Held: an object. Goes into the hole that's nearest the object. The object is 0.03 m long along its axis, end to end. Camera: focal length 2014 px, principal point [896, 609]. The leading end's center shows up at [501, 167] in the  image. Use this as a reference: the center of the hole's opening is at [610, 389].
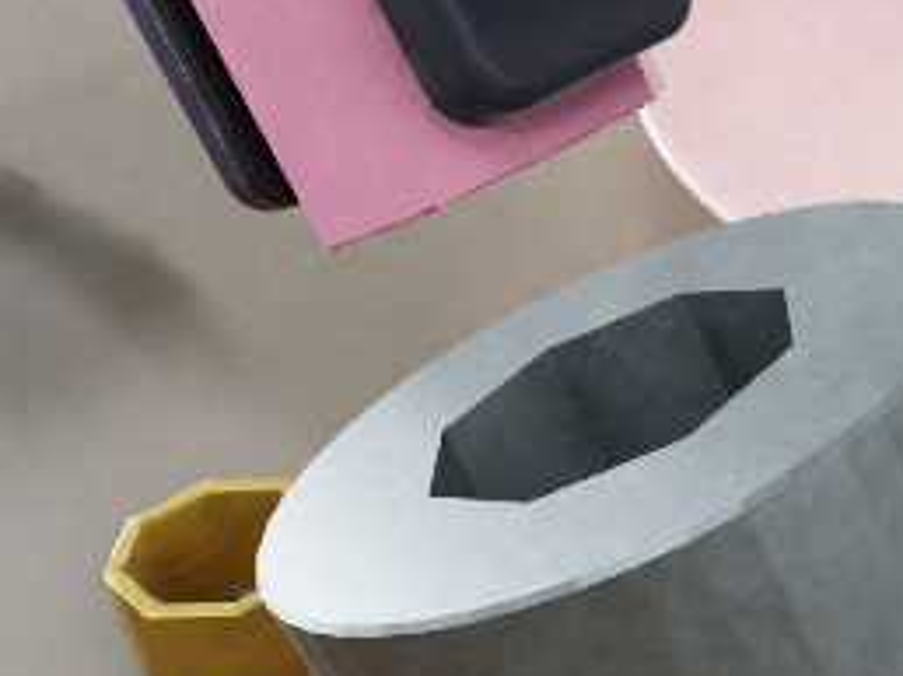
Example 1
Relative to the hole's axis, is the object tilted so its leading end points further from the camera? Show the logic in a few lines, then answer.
If it were straight, the object would be seen about 77° from end-on
It's seen about 87° from end-on
Its back end leans 87 - 77 = 10° further from the camera, so its leading end points nearer to the camera
So: no

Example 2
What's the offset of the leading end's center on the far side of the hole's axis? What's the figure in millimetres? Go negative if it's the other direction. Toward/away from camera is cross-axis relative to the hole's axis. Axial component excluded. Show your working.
Leading end at [501, 167], hole at [610, 389]
Gap along the axis ≈ 19.3 mm
Pushed straight in, it lands at [607, 376]
Its miss has a component of 13.1 px further from the camera
Scale that way ≈ 4.12 px/mm
Offset = 13.1 / 4.12 = 3.2 mm
So: 3.2

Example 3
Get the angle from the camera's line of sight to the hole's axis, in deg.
70

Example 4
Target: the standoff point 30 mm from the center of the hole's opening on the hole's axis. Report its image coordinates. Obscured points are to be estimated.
[436, 48]

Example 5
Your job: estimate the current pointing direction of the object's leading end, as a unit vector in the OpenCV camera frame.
[0.40, 0.86, 0.32]

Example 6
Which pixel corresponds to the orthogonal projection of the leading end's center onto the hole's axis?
[502, 177]

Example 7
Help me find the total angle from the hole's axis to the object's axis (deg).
10
